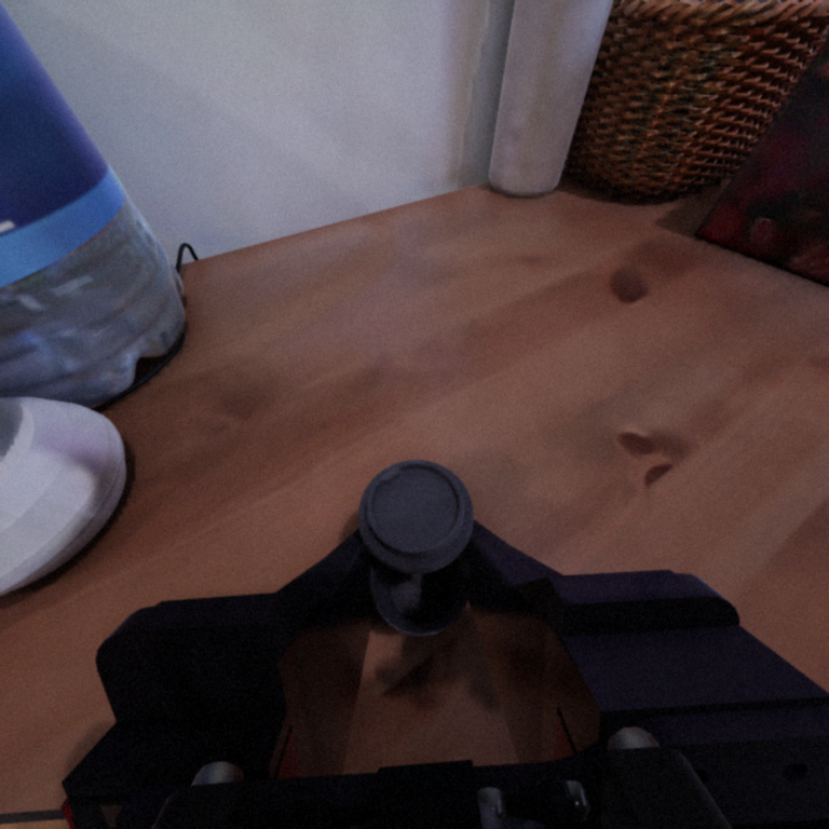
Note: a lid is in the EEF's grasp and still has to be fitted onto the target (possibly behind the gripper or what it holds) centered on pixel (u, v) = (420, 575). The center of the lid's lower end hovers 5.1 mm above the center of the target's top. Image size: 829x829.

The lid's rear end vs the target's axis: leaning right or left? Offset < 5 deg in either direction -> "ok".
ok
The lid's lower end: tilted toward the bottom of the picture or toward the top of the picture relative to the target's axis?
down
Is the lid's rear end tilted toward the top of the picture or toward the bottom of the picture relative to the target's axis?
up
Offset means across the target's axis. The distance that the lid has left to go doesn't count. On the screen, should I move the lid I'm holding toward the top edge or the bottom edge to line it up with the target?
bottom
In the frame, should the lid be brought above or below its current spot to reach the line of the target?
Below
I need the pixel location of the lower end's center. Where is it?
(415, 512)
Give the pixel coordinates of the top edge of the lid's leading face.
(415, 463)
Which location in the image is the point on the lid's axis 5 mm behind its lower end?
(415, 506)
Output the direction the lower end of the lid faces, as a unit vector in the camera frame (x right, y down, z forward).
[0.03, 0.63, 0.77]
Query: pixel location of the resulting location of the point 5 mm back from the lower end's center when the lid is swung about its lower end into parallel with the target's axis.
(415, 507)
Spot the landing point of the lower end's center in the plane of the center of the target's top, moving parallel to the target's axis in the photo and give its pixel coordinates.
(415, 517)
